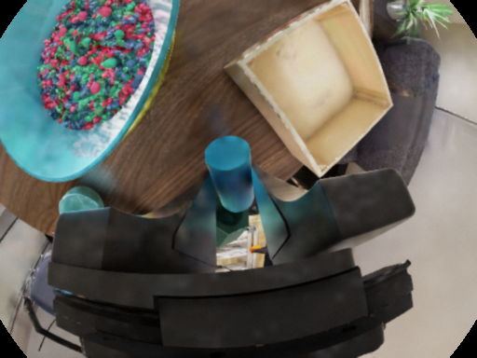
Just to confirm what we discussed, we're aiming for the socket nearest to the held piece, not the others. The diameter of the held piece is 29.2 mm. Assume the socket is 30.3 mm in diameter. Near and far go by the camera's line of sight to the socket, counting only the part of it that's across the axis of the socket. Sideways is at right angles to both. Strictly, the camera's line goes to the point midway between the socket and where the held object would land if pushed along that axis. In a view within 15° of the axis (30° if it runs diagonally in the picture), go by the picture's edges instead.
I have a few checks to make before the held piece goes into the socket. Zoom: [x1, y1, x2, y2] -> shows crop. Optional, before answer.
[180, 130, 320, 270]
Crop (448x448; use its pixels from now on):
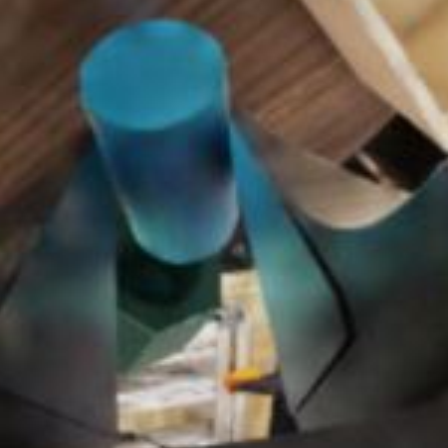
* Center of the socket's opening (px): [156, 261]
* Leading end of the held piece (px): [184, 215]
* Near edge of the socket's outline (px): [135, 298]
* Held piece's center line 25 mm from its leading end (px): [172, 166]
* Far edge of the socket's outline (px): [176, 228]
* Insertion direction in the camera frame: [-0.30, 0.59, 0.75]
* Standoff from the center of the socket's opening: 29.6 mm
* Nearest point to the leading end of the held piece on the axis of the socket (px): [184, 213]
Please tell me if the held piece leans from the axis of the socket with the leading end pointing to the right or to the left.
Right
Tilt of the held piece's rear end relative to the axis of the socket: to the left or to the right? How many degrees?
Left, 19°
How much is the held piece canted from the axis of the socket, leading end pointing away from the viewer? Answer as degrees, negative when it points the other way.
14
